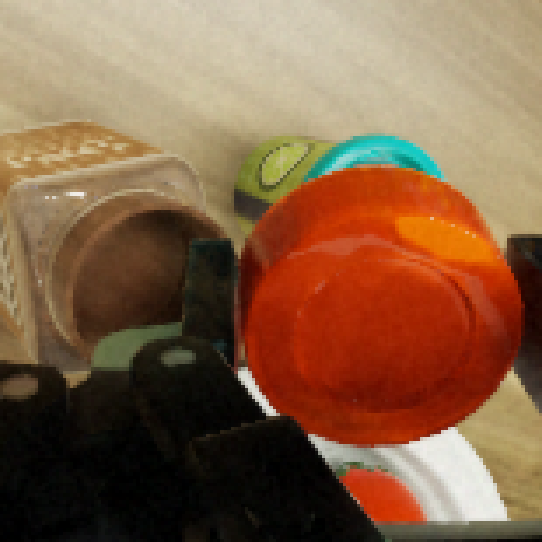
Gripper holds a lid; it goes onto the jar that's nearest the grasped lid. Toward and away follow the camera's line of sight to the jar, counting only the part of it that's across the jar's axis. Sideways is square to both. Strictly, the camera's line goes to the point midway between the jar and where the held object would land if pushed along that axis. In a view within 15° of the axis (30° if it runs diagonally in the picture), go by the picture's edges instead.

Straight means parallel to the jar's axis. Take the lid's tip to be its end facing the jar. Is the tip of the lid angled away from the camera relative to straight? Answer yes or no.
yes
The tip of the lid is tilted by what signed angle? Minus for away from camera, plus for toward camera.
-10°
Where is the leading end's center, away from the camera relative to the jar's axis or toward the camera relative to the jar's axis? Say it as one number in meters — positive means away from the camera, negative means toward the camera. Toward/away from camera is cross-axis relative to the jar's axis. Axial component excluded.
+0.0123
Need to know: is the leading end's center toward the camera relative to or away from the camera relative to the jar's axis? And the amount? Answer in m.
away, 0.0123 m
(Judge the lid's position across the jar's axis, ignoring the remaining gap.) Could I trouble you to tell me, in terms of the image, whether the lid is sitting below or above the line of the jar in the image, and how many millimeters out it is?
Above, 20.9 mm
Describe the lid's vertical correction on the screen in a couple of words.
Move it down
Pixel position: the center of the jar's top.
[156, 294]
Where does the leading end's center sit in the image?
[367, 284]
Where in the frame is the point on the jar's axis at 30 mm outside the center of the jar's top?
[219, 341]
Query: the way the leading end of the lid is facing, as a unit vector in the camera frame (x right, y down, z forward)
[-0.04, -0.38, 0.92]
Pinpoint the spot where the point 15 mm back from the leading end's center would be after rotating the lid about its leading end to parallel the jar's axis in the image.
[420, 309]
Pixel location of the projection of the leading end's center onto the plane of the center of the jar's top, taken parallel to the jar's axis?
[256, 231]
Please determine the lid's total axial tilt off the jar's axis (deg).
27°
